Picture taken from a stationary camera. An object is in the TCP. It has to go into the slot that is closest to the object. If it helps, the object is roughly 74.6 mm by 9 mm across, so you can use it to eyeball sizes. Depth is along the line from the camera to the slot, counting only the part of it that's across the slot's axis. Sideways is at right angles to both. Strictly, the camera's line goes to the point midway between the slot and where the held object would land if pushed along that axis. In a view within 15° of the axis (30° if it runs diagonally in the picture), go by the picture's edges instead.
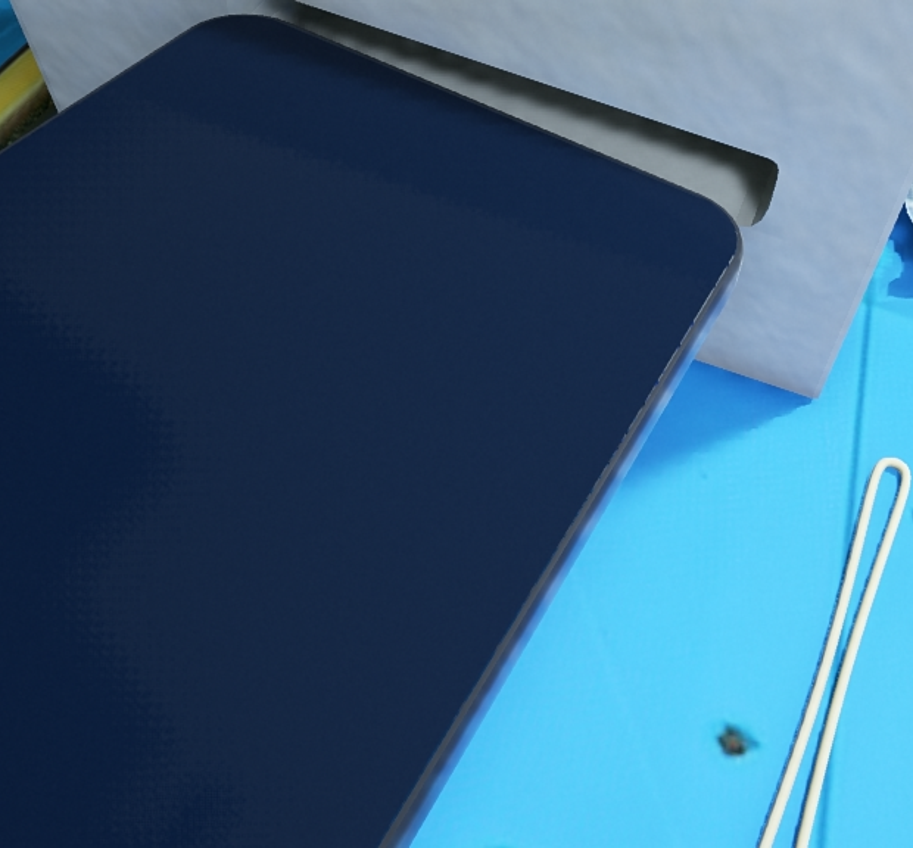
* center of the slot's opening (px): (501, 110)
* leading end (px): (493, 129)
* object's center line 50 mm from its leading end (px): (231, 395)
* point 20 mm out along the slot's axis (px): (439, 200)
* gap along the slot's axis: 10 mm
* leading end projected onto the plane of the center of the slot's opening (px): (523, 86)
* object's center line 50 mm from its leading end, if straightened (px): (290, 426)

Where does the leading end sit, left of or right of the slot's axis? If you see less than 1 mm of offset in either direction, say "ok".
ok

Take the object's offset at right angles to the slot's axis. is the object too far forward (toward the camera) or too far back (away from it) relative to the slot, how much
too far forward, 6 mm

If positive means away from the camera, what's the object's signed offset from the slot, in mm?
-6 mm

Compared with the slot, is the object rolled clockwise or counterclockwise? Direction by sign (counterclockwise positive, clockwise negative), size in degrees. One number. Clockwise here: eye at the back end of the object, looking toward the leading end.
0
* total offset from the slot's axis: 6 mm
